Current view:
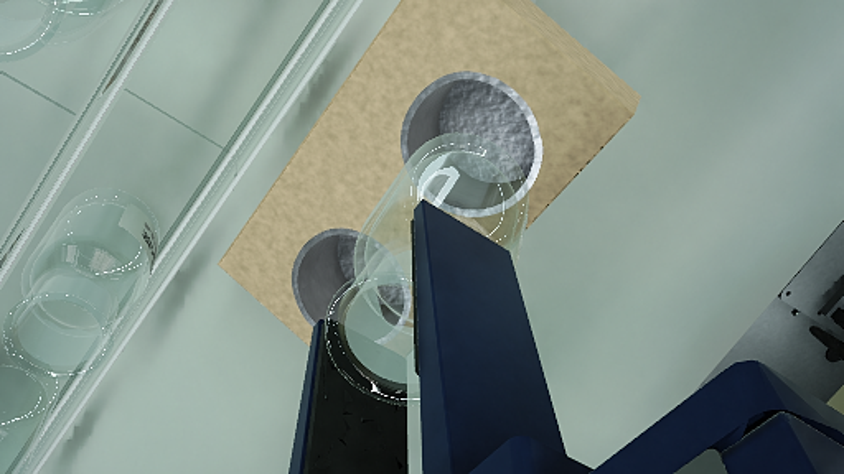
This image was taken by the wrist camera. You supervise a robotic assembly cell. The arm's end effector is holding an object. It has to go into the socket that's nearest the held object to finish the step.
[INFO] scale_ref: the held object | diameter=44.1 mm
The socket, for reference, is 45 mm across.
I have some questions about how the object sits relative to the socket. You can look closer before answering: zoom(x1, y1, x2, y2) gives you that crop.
zoom(220, 0, 690, 470)
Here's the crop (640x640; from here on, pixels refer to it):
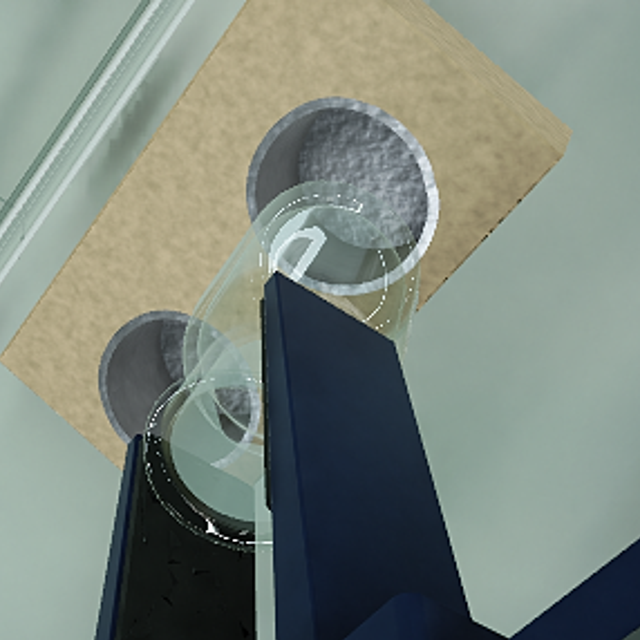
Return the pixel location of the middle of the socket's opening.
(339, 198)
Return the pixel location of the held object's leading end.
(331, 264)
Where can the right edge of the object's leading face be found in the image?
(422, 269)
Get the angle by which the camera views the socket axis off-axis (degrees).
19°
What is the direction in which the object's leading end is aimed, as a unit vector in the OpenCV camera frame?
[0.22, -0.43, 0.88]
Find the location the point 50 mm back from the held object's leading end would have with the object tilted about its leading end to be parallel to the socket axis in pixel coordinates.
(265, 329)
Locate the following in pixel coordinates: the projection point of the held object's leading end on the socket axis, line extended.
(324, 210)
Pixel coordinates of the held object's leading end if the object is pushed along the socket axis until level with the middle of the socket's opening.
(345, 251)
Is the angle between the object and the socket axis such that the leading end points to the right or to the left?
left
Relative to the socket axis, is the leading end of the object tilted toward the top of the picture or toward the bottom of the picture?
up
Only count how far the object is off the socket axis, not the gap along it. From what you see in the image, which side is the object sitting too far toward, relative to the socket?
The right
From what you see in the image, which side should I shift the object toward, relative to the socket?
The left
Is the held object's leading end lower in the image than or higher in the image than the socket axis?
lower
